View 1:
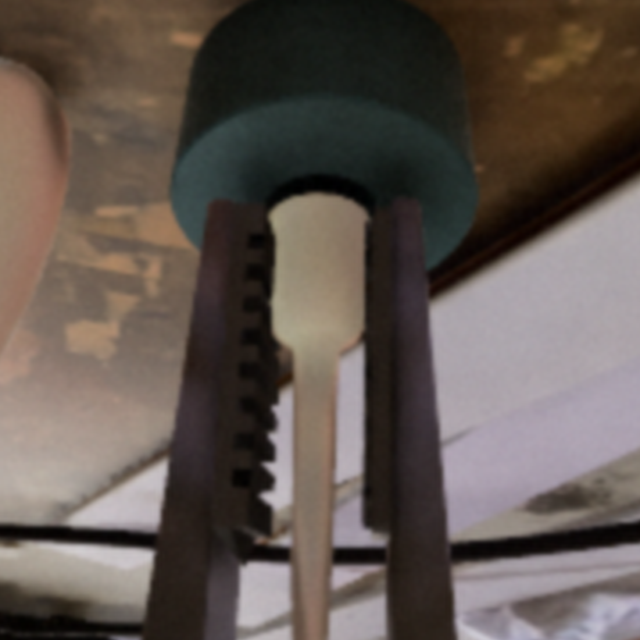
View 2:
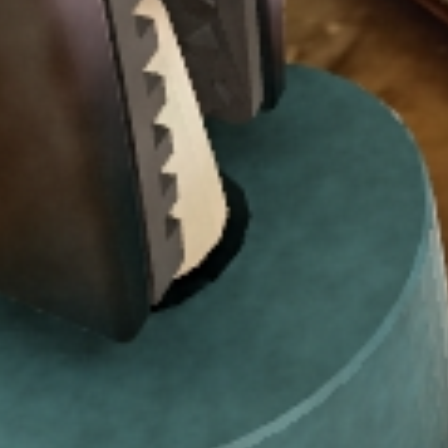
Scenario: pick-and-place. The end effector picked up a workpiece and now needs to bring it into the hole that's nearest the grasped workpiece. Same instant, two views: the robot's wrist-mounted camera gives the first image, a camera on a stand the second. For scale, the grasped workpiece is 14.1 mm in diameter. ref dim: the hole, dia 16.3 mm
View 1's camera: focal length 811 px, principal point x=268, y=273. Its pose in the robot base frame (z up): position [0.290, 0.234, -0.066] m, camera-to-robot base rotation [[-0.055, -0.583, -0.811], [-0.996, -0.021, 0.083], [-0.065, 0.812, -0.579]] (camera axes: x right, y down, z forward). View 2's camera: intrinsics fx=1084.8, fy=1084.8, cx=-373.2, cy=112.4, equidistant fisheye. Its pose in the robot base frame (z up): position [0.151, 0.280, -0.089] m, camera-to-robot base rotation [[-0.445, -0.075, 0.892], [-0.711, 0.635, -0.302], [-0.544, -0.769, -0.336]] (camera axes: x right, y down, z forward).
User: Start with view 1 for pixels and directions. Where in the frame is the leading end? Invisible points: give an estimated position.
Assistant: x=318, y=221
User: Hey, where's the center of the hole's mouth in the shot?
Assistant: x=321, y=212
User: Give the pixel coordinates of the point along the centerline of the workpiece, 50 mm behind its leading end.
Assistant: x=309, y=593
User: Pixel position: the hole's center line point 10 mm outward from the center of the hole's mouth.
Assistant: x=319, y=268
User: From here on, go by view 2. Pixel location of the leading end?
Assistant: x=134, y=221
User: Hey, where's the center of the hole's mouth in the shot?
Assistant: x=146, y=237
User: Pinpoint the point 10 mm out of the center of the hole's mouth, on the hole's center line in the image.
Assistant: x=103, y=135
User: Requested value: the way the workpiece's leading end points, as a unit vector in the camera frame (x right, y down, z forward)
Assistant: [0.48, 0.76, 0.44]
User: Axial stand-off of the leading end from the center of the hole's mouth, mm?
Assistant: 1.9 mm
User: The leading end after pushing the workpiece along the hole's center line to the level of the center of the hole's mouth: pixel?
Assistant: x=142, y=239
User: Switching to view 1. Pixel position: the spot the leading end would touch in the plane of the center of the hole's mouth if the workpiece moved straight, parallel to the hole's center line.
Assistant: x=319, y=211
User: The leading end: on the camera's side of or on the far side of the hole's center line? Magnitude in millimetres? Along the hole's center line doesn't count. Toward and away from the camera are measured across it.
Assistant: camera's side, 0.2 mm
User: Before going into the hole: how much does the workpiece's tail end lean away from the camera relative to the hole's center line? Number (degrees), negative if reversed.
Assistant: 7
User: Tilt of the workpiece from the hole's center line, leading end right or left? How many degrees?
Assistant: left, 1°
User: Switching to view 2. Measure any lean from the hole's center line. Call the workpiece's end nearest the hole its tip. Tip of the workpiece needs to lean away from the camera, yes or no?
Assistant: No
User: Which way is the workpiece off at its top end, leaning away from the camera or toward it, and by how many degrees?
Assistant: Toward the camera, 5°
